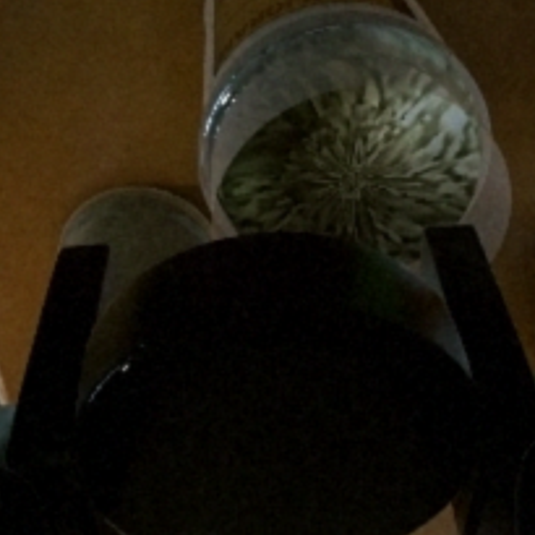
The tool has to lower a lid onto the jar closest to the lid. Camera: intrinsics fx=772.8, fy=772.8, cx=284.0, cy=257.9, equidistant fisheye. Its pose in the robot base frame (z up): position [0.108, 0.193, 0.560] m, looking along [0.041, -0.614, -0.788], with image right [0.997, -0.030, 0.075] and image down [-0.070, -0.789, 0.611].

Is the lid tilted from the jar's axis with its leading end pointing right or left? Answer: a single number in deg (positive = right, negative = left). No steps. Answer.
0

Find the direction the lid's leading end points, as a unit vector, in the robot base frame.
[0.00, -0.02, -1.00]

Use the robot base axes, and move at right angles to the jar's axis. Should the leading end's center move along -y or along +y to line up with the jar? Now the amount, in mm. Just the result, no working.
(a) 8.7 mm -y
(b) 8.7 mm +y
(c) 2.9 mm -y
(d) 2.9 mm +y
b

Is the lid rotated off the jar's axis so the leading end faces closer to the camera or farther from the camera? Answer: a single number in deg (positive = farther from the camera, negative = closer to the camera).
+1

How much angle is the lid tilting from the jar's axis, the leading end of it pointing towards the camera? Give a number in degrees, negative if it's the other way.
-1

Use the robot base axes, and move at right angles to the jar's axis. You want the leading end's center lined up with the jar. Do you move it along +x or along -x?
+x

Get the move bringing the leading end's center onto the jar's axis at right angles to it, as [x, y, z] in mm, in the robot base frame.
[13.5, 8.7, 0.0]

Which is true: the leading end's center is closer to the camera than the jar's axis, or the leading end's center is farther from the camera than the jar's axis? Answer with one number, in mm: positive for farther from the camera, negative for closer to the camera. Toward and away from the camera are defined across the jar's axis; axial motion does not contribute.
+6.9

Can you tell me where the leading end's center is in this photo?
(273, 387)

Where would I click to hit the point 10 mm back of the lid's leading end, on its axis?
(279, 453)

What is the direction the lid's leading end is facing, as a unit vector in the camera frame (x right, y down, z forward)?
[-0.07, -0.59, 0.80]

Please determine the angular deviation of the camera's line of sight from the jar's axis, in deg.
33°

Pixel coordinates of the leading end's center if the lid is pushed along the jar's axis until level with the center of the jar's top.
(260, 236)

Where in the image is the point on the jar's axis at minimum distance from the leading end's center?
(392, 324)
